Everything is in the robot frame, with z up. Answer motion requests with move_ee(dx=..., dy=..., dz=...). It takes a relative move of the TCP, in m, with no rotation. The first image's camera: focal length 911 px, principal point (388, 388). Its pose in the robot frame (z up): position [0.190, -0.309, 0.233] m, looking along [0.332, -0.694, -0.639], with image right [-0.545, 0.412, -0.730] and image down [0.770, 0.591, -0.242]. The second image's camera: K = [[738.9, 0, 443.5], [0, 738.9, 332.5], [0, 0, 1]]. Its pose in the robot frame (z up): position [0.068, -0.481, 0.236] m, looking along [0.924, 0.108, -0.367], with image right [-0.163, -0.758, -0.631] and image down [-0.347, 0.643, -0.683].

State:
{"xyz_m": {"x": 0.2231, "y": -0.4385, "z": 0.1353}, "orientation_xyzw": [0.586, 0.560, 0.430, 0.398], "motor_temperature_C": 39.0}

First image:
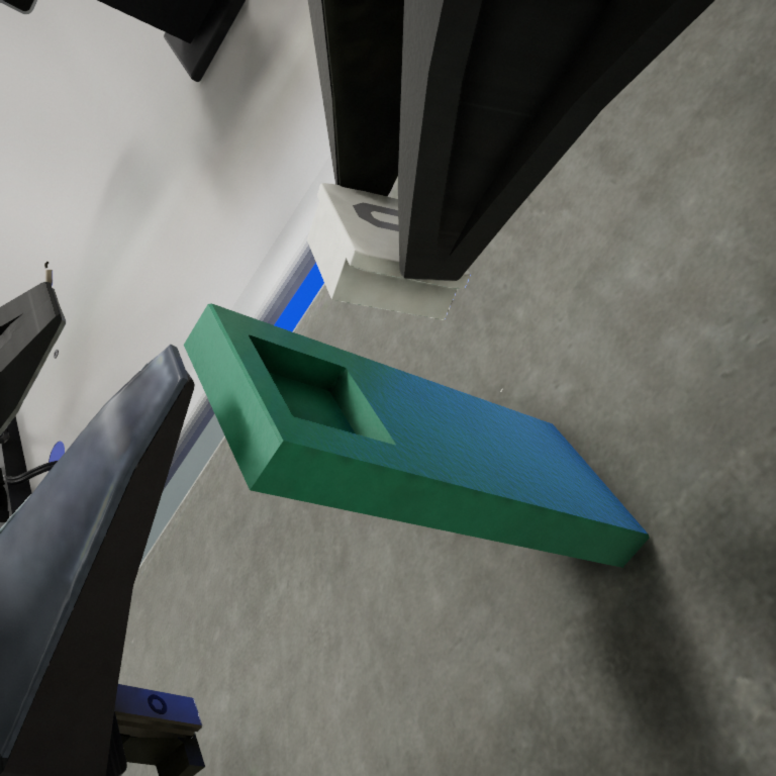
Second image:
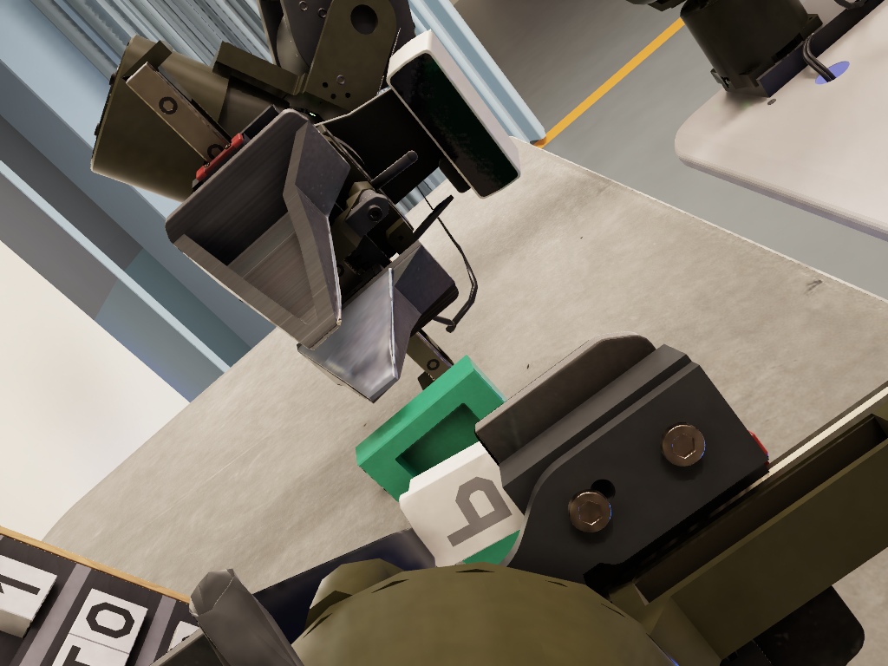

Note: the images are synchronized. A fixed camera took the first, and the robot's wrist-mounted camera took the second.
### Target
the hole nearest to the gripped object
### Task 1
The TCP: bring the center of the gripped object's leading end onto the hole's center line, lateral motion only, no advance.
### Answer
move_ee(dx=0.0000, dy=0.0014, dz=-0.0033)
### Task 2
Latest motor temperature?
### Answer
39.0 C
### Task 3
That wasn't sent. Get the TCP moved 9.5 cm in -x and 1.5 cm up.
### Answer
move_ee(dx=-0.0950, dy=0.0000, dz=0.0150)
